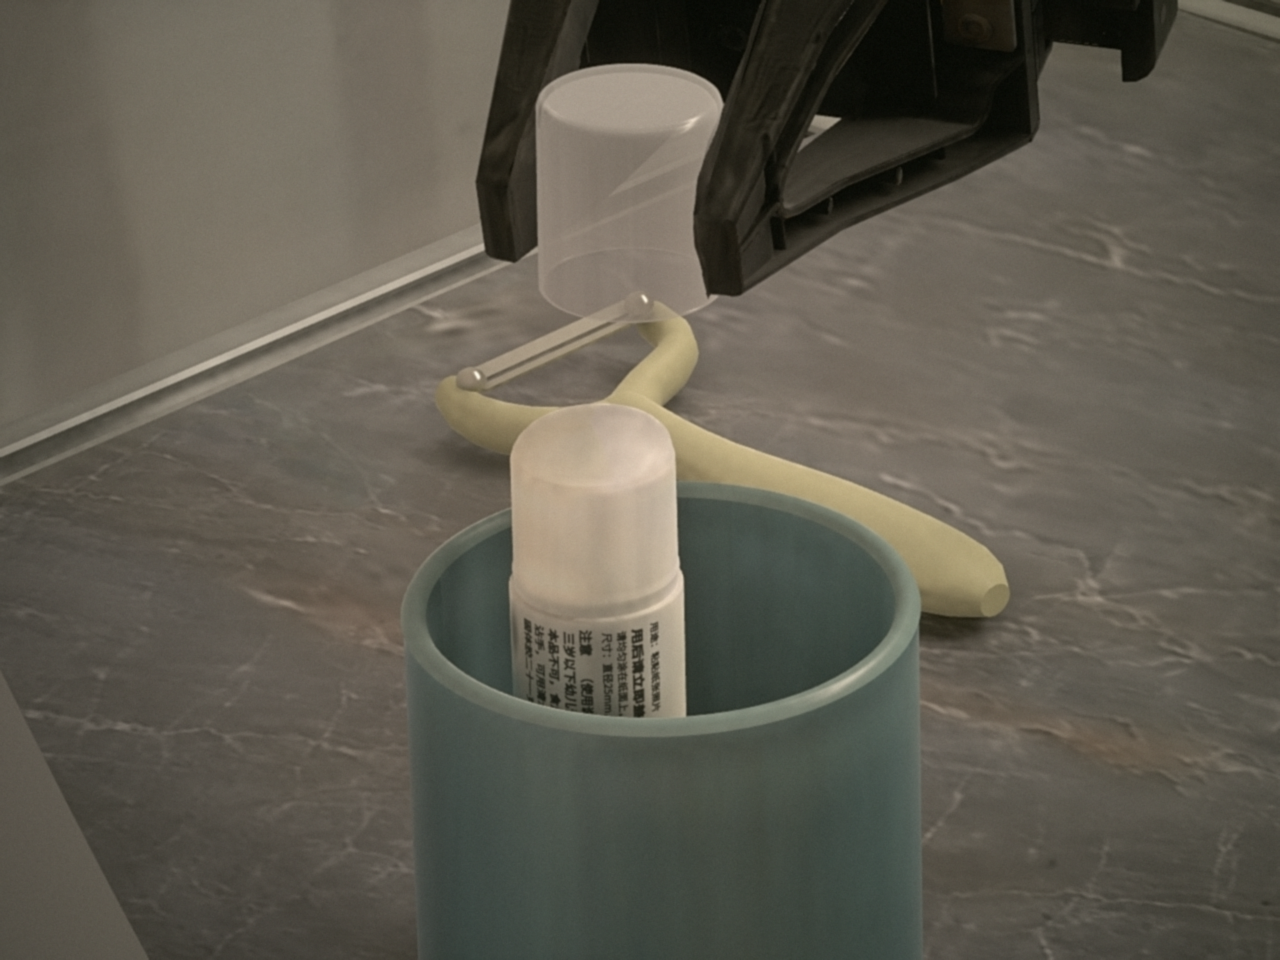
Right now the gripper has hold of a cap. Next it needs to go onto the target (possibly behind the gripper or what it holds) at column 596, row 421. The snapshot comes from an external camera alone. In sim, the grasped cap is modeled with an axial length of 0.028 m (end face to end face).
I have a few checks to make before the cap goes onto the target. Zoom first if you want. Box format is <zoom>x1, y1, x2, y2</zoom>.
<zoom>310, 20, 930, 640</zoom>
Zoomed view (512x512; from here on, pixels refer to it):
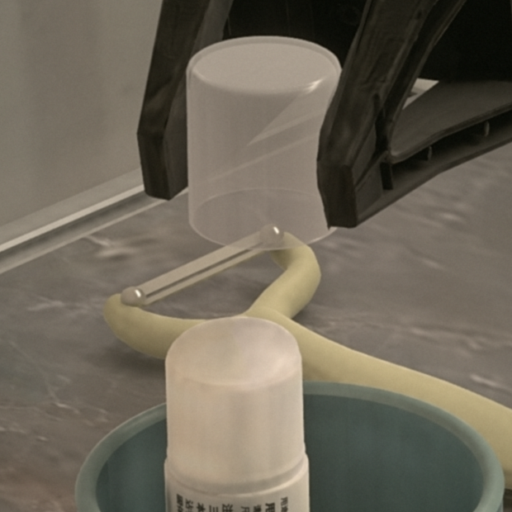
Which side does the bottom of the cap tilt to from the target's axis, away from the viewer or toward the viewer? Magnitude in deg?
0°
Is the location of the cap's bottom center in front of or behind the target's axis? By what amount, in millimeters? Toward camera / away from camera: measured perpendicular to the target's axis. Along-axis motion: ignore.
6.6 mm in front
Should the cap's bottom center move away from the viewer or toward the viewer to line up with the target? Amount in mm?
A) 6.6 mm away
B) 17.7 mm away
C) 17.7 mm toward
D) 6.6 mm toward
A
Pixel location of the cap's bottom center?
[265, 218]
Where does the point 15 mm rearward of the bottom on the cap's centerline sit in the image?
[264, 135]
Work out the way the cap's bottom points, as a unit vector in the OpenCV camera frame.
[0.01, 0.89, 0.45]
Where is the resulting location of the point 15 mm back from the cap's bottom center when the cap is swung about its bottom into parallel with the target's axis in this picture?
[262, 135]
